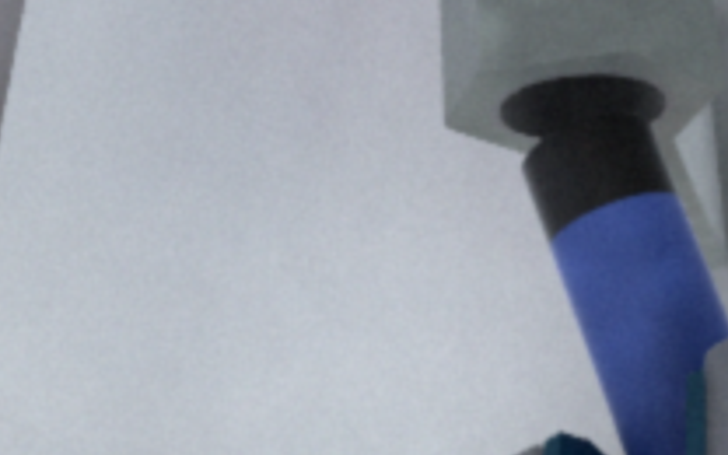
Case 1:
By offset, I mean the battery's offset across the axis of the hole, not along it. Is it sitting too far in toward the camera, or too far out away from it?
Too far in toward the camera
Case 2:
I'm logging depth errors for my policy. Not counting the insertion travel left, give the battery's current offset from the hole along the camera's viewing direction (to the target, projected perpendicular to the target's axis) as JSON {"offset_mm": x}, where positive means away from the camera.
{"offset_mm": -3}
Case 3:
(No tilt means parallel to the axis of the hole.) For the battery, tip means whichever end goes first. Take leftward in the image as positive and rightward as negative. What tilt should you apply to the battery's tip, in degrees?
-16°
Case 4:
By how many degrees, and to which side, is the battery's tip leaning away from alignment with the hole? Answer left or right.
16 degrees, left
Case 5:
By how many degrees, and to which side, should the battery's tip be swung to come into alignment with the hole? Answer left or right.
16 degrees, right
